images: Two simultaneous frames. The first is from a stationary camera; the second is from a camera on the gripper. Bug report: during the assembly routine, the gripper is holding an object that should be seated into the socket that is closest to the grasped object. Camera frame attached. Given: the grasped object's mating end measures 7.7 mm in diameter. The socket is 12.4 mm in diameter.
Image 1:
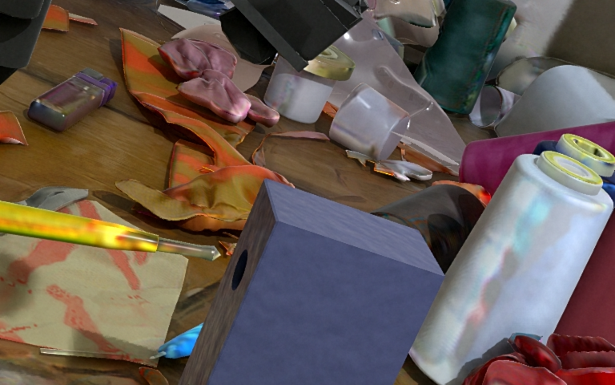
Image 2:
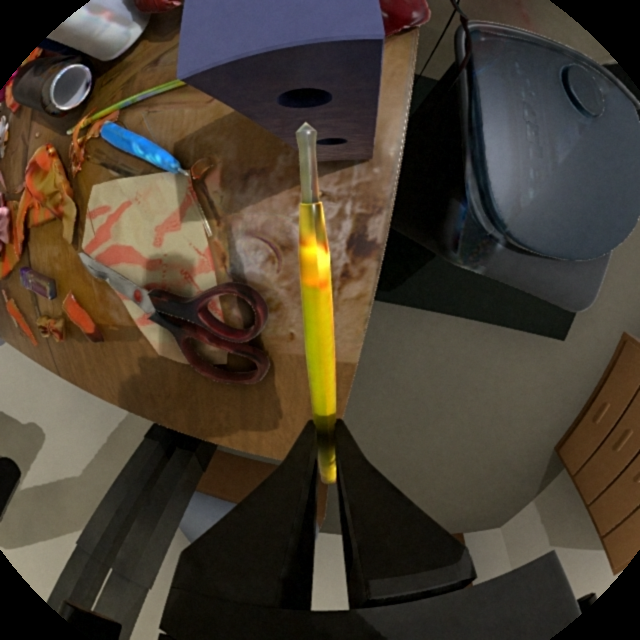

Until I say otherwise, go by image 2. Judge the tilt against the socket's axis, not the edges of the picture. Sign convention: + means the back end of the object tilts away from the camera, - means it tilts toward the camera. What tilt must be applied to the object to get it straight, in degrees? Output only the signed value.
-9
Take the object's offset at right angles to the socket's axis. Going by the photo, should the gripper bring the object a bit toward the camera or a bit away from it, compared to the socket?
A bit away from the camera, 3 mm.
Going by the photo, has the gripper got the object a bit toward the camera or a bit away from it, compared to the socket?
A bit toward the camera, 3 mm.
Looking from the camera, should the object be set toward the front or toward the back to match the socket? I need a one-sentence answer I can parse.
It should be set toward the back.
